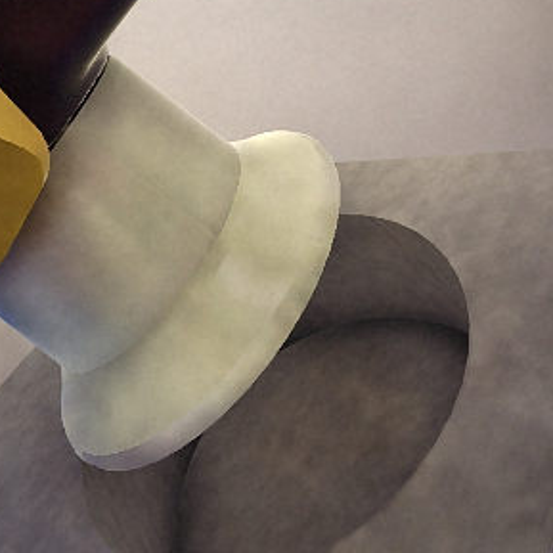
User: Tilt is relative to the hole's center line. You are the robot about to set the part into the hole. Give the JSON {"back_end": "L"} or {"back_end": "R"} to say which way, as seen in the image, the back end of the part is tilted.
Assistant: {"back_end": "L"}

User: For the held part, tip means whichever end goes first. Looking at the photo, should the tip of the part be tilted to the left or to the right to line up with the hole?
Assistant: To the left.

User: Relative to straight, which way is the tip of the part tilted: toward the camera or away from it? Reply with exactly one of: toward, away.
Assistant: toward

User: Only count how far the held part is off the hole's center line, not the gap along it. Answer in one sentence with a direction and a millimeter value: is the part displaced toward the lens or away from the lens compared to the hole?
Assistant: It is displaced 9.8 mm away from the lens.

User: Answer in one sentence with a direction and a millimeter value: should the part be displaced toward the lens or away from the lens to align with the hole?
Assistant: It should be displaced 9.8 mm toward the lens.
